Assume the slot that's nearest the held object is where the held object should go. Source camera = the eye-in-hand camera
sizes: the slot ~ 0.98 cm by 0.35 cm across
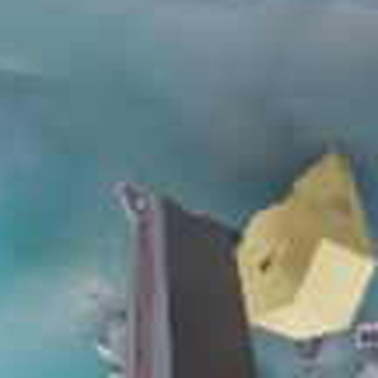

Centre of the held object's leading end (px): (229, 248)
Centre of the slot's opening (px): (272, 257)
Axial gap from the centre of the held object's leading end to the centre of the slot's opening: 14.3 mm
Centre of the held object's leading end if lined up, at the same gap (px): (229, 239)
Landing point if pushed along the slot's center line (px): (273, 266)
